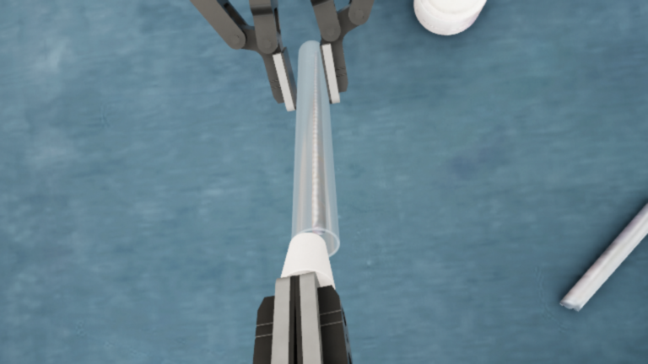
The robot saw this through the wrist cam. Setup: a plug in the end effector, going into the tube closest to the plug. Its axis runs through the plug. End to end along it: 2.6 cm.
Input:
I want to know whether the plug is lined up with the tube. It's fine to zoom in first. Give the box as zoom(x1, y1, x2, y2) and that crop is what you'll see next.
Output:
zoom(240, 180, 350, 290)
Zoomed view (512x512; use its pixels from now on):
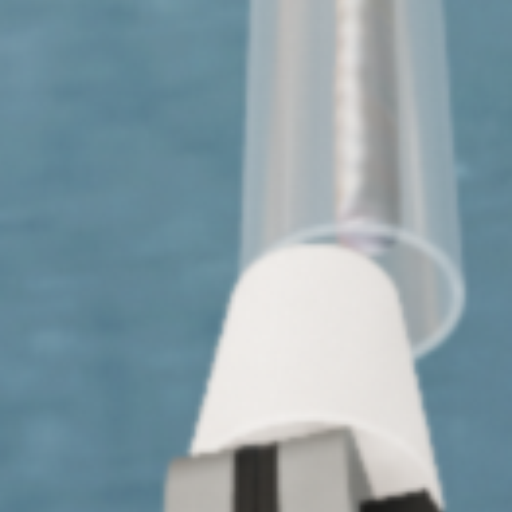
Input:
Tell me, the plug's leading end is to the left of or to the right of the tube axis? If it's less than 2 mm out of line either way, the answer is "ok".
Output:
Left
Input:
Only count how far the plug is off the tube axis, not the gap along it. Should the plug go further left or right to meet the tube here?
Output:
right
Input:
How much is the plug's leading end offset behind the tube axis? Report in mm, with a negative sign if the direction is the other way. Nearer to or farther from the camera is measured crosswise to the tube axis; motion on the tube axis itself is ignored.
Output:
-4.5
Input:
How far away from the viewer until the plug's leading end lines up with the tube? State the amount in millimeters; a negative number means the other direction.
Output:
4.5
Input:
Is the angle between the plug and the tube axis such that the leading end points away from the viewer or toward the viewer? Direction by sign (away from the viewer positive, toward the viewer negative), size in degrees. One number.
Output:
10
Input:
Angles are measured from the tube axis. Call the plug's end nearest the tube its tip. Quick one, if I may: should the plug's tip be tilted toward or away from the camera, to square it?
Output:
Toward
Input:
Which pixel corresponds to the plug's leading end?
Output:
[315, 306]
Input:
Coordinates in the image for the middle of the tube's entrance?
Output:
[352, 303]
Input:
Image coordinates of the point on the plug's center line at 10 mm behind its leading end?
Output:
[313, 382]
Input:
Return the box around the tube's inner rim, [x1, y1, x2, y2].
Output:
[253, 235, 449, 367]
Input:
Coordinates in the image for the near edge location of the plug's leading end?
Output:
[314, 237]
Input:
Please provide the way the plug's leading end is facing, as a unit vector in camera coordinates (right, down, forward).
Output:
[-0.02, -0.51, 0.86]
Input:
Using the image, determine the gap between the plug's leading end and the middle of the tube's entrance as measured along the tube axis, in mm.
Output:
4.1
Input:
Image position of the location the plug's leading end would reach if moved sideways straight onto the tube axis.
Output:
[352, 338]
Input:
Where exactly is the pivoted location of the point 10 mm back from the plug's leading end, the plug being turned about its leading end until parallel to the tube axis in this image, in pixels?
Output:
[315, 396]
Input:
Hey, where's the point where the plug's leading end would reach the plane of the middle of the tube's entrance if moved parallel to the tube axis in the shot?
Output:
[315, 271]
